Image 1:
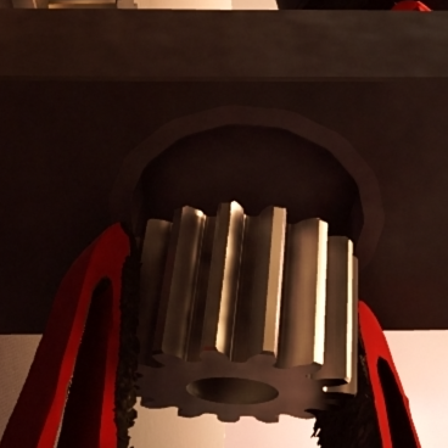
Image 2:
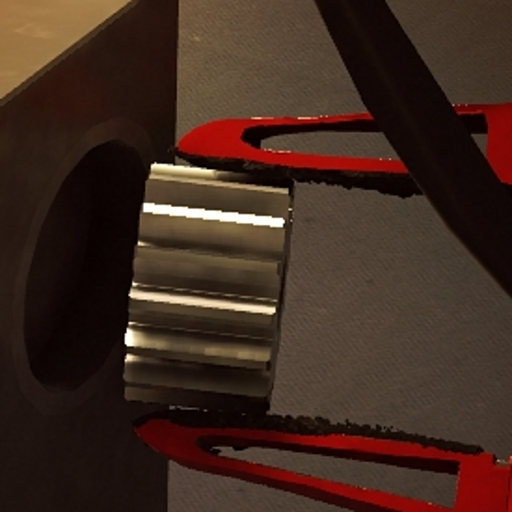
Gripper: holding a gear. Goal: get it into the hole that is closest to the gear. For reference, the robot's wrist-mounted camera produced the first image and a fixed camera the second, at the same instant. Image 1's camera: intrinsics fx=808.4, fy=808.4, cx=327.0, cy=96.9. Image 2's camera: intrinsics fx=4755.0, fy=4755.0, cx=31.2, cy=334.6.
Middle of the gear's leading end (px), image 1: [245, 254]
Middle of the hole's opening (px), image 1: [247, 220]
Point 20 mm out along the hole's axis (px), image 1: [242, 293]
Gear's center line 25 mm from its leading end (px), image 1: [232, 389]
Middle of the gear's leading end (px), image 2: [138, 281]
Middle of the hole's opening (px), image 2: [88, 267]
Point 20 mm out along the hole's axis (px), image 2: [187, 294]
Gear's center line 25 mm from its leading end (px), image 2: [279, 297]
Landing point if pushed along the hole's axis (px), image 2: [87, 267]
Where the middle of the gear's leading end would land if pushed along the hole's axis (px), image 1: [248, 218]
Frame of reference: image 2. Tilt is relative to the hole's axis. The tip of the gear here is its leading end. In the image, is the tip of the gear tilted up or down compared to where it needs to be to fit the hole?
down
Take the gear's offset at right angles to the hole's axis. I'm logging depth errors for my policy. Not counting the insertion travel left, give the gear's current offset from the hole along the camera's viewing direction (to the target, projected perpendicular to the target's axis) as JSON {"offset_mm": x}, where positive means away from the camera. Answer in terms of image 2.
{"offset_mm": -1}
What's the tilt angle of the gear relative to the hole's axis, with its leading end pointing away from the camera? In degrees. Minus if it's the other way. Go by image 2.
-21
